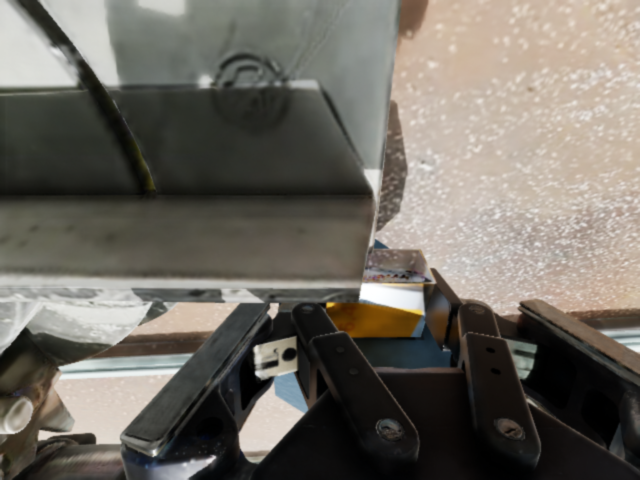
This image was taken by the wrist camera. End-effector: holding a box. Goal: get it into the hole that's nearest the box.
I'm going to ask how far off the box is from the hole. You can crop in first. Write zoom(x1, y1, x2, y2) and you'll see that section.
zoom(280, 190, 500, 410)
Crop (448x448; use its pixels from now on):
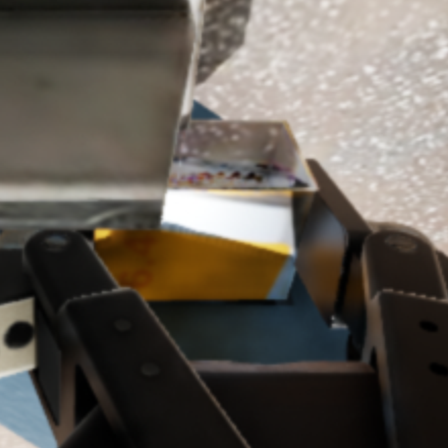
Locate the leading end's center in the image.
[177, 259]
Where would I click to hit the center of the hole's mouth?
[175, 254]
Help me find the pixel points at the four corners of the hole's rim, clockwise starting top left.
[70, 208], [268, 213], [294, 305], [69, 301]
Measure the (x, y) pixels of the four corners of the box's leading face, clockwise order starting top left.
[78, 223], [260, 223], [287, 299], [81, 300]
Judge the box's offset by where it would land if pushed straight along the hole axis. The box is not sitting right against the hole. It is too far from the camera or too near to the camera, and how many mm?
Too near to the camera, by 2.6 mm.
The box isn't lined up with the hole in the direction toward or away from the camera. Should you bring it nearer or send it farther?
Farther
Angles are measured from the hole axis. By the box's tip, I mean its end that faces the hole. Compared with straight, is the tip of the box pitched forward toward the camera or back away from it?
The tip is pitched forward toward the camera.
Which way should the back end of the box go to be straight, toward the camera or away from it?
Toward the camera, by 3°.
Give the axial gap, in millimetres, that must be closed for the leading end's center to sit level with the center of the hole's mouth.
1.0 mm
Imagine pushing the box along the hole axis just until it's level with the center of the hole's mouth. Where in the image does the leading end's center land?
[176, 262]
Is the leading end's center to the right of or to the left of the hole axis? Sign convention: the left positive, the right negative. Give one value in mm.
-0.6
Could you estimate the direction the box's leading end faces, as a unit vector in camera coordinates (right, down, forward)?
[-0.04, 0.82, 0.57]
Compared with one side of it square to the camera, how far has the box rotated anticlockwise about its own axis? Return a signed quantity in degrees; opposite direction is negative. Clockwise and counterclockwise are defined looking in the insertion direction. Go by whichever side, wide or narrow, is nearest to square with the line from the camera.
15
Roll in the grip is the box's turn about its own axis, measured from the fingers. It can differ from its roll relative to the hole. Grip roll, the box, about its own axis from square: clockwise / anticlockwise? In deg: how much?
anticlockwise, 2 degrees
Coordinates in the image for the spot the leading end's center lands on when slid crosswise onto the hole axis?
[176, 251]
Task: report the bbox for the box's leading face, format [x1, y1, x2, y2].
[78, 223, 287, 300]
